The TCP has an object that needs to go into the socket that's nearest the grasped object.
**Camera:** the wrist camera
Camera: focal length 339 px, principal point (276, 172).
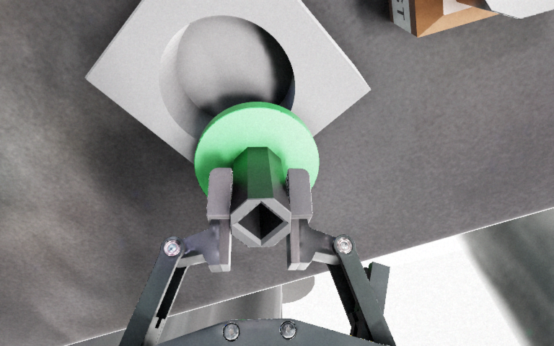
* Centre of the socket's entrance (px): (227, 89)
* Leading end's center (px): (257, 159)
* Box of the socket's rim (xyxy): [158, 15, 295, 148]
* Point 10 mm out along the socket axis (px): (224, 97)
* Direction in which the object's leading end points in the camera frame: [-0.08, -0.48, 0.87]
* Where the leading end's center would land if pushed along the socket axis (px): (257, 155)

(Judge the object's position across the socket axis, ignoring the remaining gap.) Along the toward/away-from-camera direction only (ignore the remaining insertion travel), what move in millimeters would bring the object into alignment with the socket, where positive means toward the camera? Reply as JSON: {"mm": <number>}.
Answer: {"mm": 27.7}

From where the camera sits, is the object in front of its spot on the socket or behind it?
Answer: behind

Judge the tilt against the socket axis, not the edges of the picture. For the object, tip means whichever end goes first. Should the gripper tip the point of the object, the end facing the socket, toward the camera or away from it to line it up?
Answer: Toward the camera

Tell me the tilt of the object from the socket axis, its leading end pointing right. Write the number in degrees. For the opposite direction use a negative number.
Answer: -4

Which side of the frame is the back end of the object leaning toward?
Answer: Right
